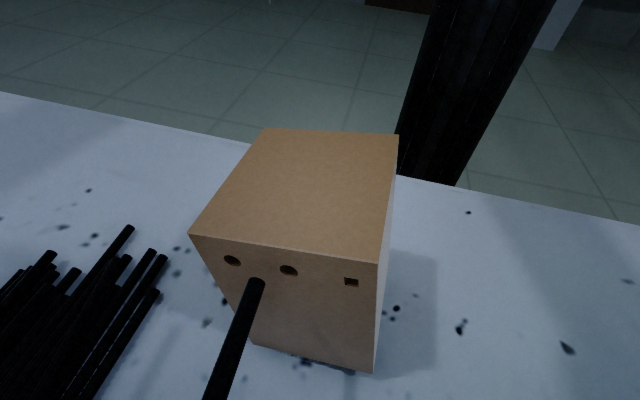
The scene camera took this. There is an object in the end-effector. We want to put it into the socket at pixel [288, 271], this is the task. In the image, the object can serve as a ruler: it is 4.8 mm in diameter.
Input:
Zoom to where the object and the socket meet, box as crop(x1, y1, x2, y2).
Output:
crop(160, 210, 350, 400)
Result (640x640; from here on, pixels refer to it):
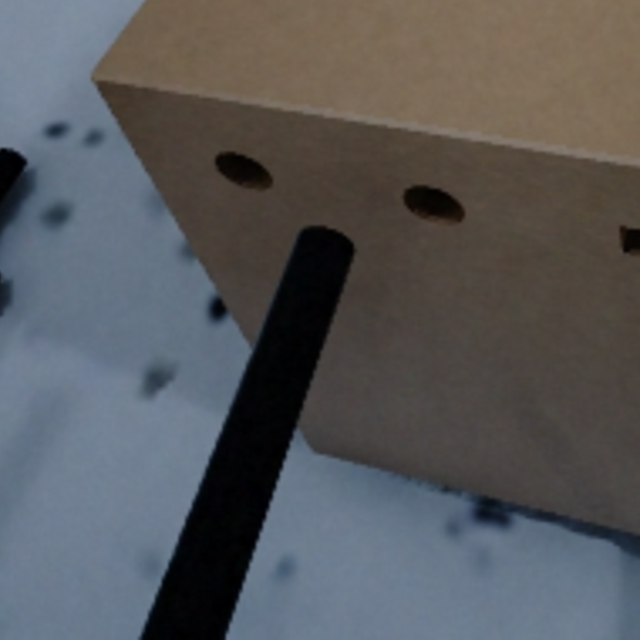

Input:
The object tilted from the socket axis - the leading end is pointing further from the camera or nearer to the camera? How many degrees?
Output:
7° further

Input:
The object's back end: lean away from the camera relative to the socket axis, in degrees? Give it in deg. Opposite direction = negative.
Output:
-7

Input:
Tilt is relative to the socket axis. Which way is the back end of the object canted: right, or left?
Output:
It's canted right.

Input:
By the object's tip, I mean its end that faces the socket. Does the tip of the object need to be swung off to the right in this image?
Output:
Yes.

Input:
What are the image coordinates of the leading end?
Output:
[325, 245]

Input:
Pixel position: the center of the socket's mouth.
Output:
[433, 205]

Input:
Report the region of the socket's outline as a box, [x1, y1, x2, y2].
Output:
[402, 186, 465, 224]

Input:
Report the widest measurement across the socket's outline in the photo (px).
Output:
65

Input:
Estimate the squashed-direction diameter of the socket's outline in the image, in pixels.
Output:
33

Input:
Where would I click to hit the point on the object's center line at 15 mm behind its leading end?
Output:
[259, 426]

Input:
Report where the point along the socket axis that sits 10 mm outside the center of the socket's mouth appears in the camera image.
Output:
[390, 314]

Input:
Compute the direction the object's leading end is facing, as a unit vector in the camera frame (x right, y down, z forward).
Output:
[0.15, -0.63, 0.77]

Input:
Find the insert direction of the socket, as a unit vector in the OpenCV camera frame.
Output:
[0.26, -0.68, 0.69]

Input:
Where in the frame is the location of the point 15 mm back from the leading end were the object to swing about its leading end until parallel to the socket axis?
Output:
[239, 430]

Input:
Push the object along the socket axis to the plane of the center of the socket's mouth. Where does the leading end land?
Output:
[355, 180]

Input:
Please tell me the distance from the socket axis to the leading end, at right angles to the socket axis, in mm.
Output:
6.9
